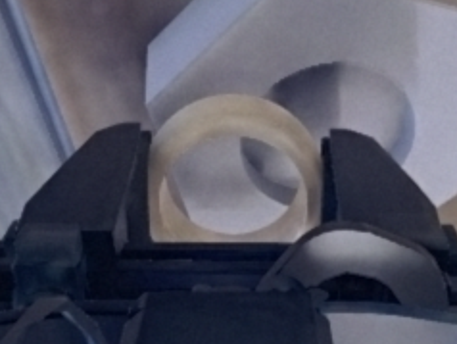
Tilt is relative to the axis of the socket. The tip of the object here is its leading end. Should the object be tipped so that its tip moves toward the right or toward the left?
Its tip should move toward the left.
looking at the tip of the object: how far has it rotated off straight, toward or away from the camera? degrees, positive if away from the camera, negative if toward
+12.1°
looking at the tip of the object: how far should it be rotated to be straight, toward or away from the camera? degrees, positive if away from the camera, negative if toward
-12.1°
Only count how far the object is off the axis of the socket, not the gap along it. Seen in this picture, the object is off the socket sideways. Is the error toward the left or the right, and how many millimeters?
Toward the left, 24.2 mm
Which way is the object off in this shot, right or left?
It's off to the left.
